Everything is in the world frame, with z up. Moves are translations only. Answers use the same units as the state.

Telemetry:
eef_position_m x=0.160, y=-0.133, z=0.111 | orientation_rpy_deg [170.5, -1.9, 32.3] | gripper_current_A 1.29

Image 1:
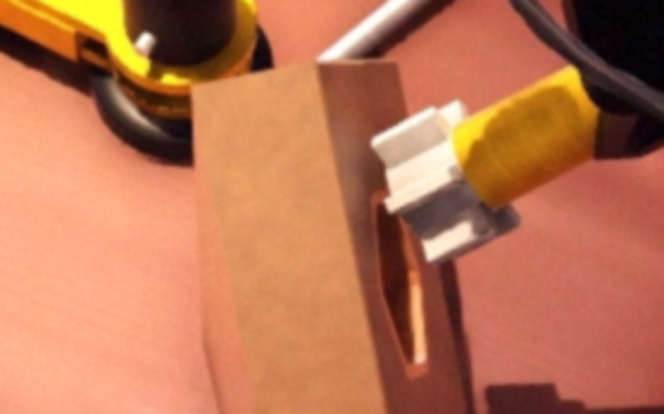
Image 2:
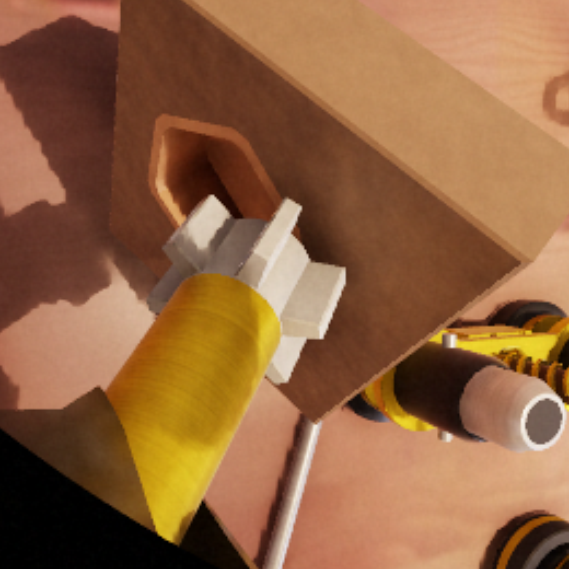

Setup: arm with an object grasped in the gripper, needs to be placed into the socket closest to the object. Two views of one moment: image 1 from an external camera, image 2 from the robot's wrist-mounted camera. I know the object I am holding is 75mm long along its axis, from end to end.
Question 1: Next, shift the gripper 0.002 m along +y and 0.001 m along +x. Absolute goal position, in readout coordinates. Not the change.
x=0.161, y=-0.131, z=0.111
